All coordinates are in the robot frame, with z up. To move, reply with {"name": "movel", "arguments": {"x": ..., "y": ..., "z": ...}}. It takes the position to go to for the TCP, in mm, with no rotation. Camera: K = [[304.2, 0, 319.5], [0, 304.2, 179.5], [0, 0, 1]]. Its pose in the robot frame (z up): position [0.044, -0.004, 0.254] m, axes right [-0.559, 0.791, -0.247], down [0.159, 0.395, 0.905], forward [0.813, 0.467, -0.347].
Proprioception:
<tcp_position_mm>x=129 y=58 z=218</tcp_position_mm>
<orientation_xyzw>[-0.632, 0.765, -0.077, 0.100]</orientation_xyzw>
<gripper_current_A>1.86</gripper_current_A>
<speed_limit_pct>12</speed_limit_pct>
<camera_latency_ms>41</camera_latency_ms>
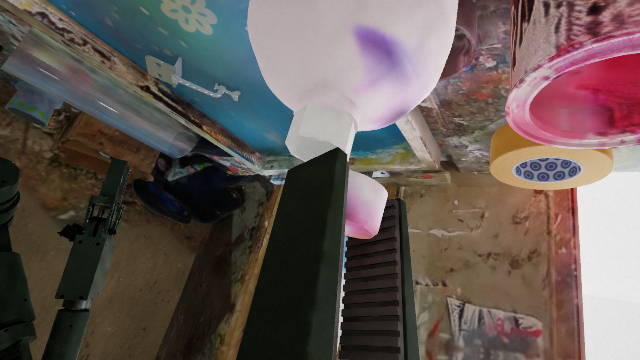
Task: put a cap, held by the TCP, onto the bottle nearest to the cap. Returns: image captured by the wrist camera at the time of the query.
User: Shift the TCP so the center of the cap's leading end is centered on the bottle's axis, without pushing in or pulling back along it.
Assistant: {"name": "movel", "arguments": {"x": 128, "y": 39, "z": 218}}
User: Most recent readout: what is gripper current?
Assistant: 1.86 A
